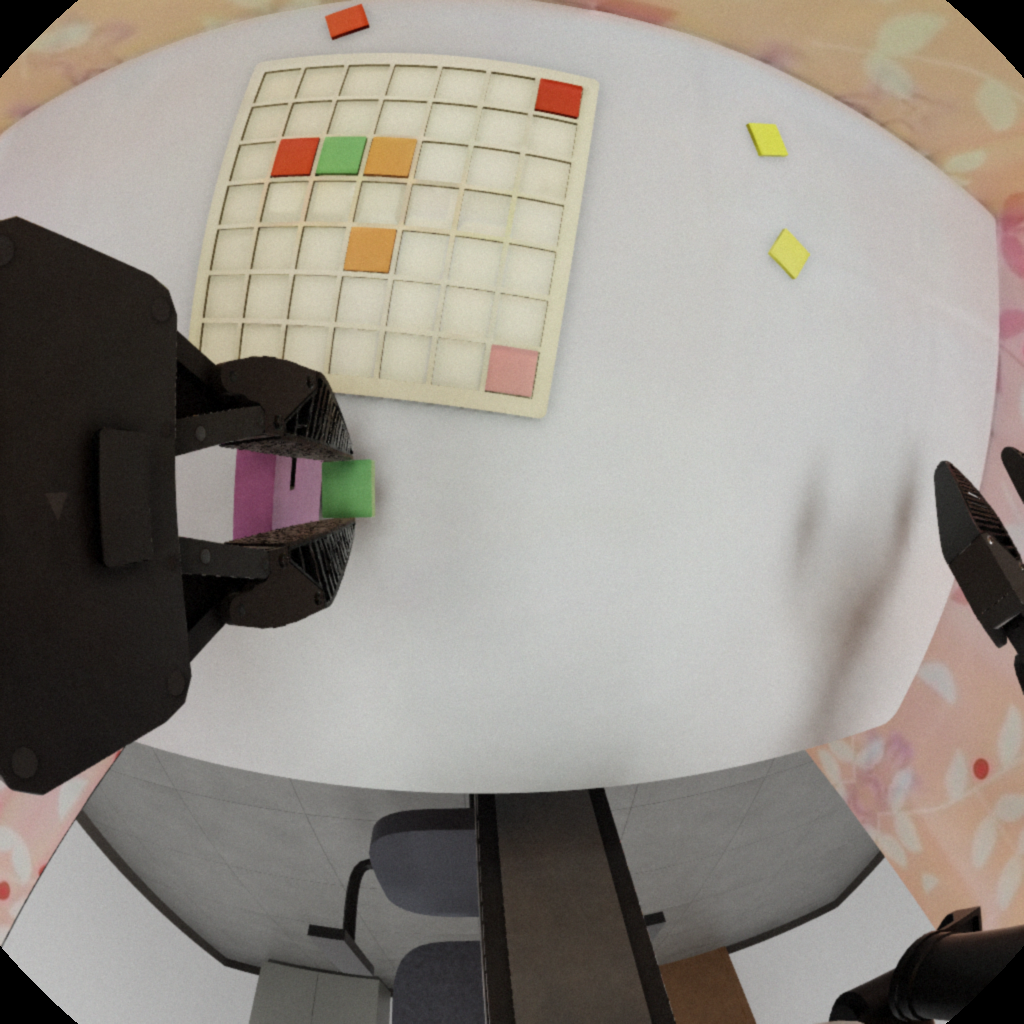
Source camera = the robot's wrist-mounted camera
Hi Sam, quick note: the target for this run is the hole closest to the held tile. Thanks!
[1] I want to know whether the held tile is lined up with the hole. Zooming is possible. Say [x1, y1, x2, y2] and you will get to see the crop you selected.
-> [240, 390, 440, 590]
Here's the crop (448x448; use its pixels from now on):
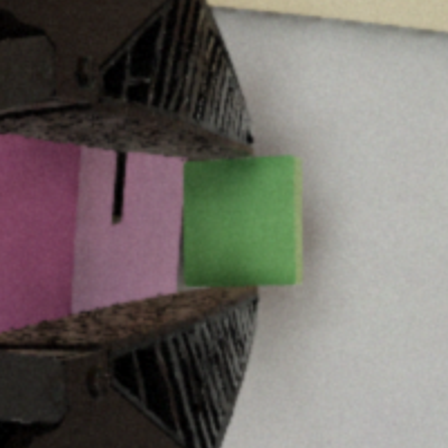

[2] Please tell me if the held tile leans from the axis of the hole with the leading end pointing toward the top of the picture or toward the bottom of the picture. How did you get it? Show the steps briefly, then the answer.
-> Leading end at [187, 224]
20 mm back along its center line: [274, 221]
If it were straight, that would be at [280, 236]
The difference has a component of 14.9 px toward the top of the picture
At about 5.02 px/mm, that's 14.9 / 5.02 = 3.0 mm
Its tail end leans asin(3.0 / 20) = 9° that way, so its leading end points toward the bottom of the picture
Answer: down

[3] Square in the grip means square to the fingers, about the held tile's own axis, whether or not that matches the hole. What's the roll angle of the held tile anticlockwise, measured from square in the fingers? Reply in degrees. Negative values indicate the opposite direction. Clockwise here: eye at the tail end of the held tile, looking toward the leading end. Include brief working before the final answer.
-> Across its leading end, its midline runs from [187, 162] to [189, 286]
Square in the fingers, that would run from [186, 162] to [190, 286]
So it's rolled about 2° clockwise
Answer: -2

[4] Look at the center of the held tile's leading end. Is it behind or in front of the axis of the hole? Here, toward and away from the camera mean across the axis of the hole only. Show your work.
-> Leading end at [187, 224], hole at [122, 153]
Gap along the axis ≈ 17.3 mm
Pushed straight in, it lands at [110, 214]
Its miss has a component of 3.6 px toward the viewer
Scale that way ≈ 1.62 px/mm
Offset = 3.6 / 1.62 = 2.2 mm
Answer: in front

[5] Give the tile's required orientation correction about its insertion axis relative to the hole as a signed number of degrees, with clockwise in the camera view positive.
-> -8°

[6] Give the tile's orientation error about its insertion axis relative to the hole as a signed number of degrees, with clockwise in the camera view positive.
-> 8°

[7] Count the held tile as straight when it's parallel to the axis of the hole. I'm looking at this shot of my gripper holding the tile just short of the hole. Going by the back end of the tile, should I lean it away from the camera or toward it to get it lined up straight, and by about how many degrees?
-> Away from the camera, 14°

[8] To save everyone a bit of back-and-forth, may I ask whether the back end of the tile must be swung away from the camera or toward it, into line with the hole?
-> Away
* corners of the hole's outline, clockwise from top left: [124, 87], [133, 87], [121, 216], [112, 220]
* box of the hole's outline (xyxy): [112, 87, 133, 220]
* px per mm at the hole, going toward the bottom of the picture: 4.8
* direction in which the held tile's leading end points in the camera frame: [-0.99, 0.02, 0.12]
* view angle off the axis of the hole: 70°
